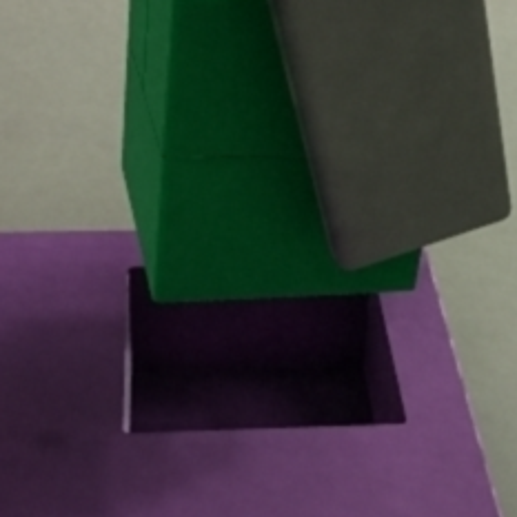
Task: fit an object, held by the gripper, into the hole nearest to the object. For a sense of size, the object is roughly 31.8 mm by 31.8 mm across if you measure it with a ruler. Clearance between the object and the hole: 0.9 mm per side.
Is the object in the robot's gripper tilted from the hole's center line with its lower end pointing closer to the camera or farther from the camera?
closer
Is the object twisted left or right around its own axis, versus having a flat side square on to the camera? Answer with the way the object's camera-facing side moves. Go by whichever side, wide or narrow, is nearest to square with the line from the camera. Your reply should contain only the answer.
right
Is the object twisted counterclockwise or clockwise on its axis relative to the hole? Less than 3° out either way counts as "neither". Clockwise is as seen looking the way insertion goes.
counterclockwise
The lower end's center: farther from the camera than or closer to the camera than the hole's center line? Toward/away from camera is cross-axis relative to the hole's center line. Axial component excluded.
farther
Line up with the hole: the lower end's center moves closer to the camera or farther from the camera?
closer
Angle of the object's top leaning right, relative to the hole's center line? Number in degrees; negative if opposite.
4
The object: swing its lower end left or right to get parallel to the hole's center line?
right
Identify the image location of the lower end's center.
[261, 225]
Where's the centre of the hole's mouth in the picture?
[258, 340]
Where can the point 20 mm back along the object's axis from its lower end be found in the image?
[276, 84]
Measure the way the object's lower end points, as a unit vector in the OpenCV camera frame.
[-0.13, 0.86, 0.50]
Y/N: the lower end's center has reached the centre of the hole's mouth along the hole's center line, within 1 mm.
no
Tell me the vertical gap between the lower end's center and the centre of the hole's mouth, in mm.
13.4 mm
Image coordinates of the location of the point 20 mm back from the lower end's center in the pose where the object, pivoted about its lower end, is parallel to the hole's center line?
[266, 85]
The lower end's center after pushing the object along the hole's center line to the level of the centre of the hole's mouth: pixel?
[259, 310]
